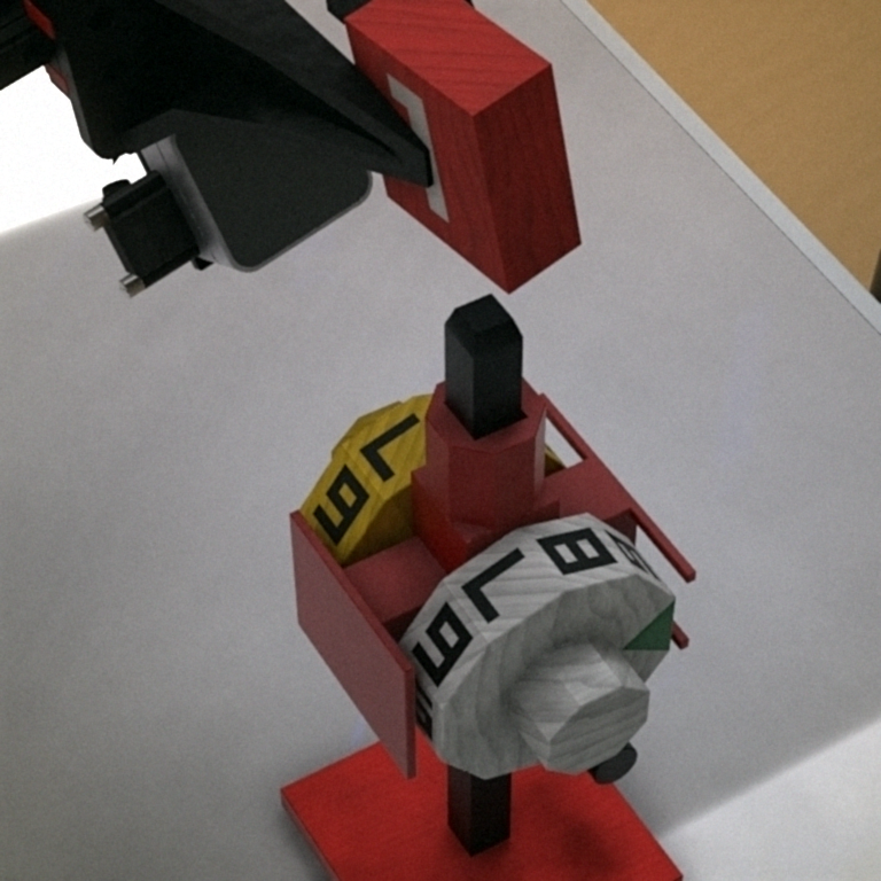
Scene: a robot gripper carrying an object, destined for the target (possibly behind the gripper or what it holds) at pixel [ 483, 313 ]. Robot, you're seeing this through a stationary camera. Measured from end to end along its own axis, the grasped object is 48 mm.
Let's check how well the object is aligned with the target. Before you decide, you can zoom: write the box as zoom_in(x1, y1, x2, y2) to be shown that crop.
zoom_in(310, 40, 690, 420)
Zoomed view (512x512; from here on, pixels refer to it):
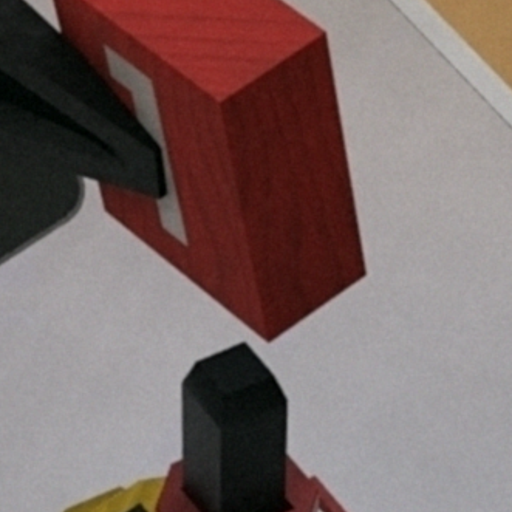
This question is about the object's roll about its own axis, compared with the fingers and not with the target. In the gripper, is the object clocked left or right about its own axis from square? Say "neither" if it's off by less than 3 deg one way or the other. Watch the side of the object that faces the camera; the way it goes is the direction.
neither
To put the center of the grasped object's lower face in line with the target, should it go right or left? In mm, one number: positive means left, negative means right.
-0.3
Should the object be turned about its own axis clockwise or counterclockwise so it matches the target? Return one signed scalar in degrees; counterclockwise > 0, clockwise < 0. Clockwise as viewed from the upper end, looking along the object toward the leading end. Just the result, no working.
-13
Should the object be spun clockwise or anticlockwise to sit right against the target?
clockwise
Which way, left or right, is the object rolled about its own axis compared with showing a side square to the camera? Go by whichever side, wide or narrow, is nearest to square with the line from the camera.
Right
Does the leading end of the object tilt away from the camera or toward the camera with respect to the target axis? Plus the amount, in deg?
Away, 3 deg
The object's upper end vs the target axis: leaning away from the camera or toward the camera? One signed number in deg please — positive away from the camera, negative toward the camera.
-3
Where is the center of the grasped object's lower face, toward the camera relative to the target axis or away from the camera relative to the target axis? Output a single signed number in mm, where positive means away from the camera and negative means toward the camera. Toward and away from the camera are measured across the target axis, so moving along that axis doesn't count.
11.4
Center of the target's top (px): [234, 368]
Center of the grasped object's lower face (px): [233, 243]
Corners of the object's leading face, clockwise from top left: [103, 211], [200, 146], [368, 275], [268, 345]
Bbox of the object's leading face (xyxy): [103, 146, 368, 345]
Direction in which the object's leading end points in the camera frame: [0.16, 0.63, 0.76]
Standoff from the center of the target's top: 15.1 mm
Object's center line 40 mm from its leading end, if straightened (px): [235, 32]
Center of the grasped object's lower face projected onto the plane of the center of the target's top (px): [233, 315]
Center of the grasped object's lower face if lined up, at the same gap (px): [235, 295]
